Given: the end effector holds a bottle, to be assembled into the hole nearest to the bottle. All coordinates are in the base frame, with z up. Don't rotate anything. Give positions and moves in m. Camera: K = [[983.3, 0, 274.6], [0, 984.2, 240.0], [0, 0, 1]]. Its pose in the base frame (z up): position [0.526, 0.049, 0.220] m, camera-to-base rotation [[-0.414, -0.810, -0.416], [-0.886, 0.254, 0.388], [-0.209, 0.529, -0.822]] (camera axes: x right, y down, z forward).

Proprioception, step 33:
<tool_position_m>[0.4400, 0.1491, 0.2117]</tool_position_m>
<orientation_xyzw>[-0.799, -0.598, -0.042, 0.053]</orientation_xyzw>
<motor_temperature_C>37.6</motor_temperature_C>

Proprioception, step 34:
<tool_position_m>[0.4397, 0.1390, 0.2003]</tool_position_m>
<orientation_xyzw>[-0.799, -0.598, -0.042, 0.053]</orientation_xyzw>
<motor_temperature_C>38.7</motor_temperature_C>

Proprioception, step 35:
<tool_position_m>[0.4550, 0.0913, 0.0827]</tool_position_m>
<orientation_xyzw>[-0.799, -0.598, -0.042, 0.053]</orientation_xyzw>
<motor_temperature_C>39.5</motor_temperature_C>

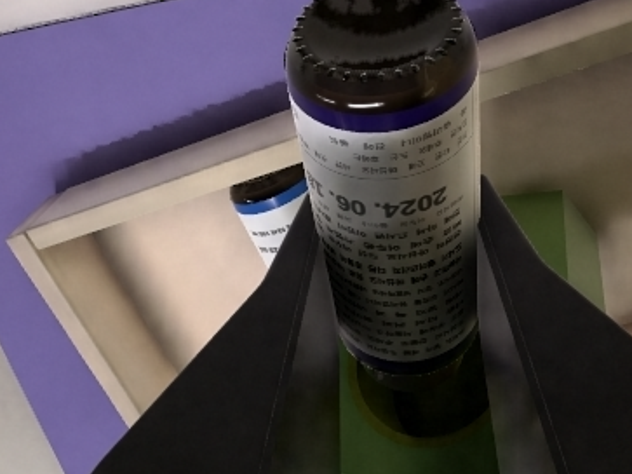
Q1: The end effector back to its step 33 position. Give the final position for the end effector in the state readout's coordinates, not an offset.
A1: [0.4400, 0.1491, 0.2117]

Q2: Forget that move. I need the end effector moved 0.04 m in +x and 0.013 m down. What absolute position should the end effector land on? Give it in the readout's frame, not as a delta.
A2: [0.4950, 0.0913, 0.0697]

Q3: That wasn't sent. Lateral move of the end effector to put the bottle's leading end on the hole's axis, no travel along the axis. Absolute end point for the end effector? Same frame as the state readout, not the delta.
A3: [0.4548, 0.0904, 0.0831]
